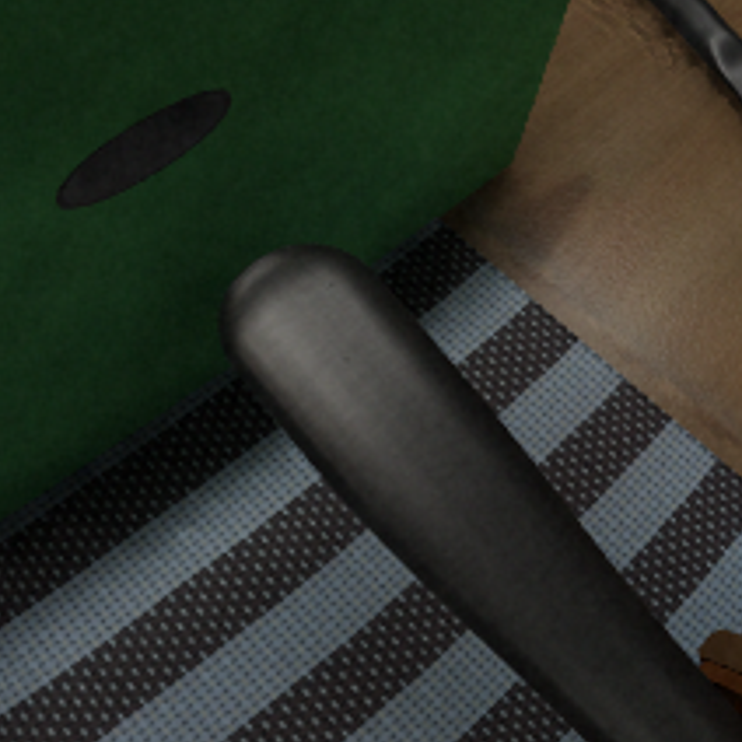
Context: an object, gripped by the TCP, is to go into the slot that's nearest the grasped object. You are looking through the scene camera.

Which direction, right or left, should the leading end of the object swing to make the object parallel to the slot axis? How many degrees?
6° left
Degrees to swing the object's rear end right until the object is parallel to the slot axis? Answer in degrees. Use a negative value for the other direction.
6
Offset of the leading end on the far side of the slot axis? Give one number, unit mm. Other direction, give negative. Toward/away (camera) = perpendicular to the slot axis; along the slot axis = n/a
6
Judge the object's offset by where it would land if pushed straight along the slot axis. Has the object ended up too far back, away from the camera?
Yes
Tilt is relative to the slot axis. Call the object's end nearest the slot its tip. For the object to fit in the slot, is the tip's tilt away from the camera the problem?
No
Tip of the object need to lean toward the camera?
No
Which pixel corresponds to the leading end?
(258, 260)
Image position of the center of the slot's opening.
(147, 148)
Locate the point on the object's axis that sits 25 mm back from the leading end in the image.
(403, 436)
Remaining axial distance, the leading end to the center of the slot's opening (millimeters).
17 mm
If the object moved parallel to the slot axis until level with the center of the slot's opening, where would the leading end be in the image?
(166, 166)
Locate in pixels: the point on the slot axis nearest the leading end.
(241, 245)
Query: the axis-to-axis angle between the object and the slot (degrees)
8
